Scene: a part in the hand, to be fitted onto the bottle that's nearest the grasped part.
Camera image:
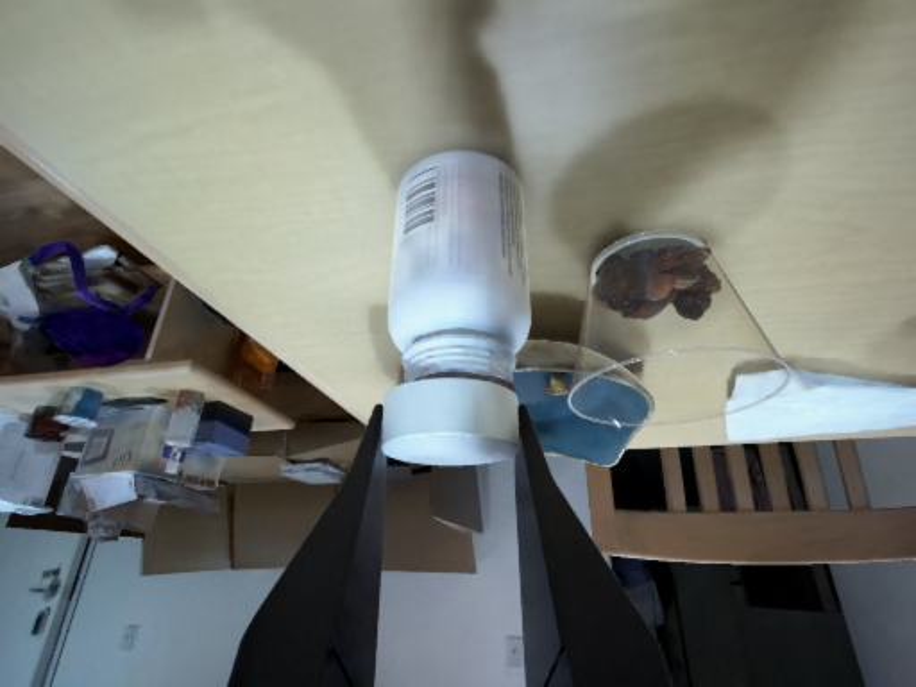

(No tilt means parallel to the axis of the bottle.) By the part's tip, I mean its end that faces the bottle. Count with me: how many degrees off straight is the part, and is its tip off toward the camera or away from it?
2 degrees, toward the camera.

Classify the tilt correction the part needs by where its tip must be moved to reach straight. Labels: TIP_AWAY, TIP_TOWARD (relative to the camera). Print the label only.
TIP_AWAY

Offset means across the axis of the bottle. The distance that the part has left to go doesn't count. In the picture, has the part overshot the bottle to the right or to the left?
It has overshot to the left.

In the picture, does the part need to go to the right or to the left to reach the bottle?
It needs to go to the right.
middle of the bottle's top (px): (459, 395)
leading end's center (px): (450, 401)
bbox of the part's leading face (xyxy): [383, 377, 517, 420]
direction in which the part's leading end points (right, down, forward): [0.00, -0.91, 0.42]
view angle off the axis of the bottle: 69°
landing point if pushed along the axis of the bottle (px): (450, 397)
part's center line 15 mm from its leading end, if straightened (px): (450, 445)
